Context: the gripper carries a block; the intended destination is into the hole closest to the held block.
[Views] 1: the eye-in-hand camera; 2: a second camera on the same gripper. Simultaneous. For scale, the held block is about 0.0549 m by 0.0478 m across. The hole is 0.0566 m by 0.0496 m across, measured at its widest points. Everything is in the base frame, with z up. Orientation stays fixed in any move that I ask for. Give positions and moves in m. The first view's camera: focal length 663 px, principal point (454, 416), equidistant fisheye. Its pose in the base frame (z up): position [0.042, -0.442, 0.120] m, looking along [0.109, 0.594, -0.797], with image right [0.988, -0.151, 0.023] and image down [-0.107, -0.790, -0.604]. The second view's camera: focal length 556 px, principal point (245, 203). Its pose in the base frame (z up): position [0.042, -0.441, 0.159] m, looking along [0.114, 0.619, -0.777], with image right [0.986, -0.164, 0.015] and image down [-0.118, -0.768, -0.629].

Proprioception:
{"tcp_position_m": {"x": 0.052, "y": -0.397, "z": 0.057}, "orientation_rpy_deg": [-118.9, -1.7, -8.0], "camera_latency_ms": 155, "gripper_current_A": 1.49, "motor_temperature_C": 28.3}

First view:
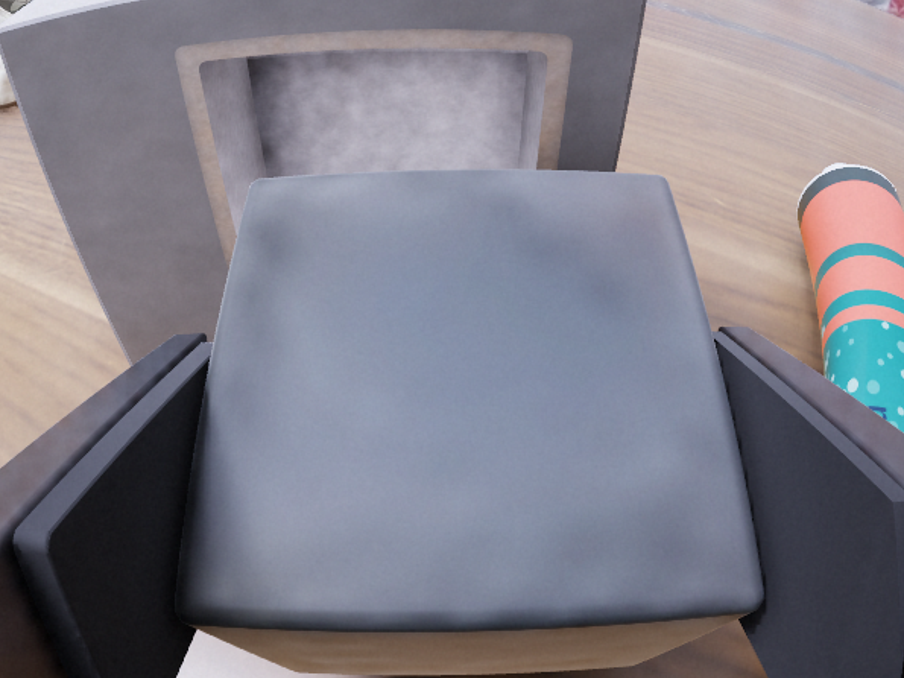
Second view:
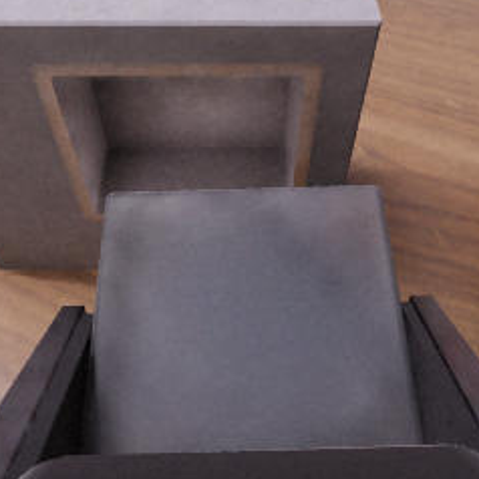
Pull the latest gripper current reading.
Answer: 1.49 A
